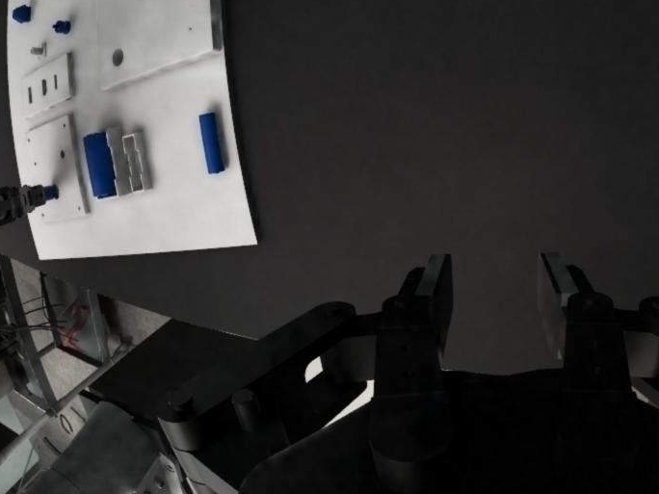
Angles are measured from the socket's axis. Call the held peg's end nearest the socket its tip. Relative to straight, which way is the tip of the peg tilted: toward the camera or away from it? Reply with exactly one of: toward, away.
away
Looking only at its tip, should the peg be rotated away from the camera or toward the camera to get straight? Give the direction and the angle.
Toward the camera, 15.1°
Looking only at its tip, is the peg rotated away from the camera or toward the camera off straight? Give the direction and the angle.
Away from the camera, 15.1°
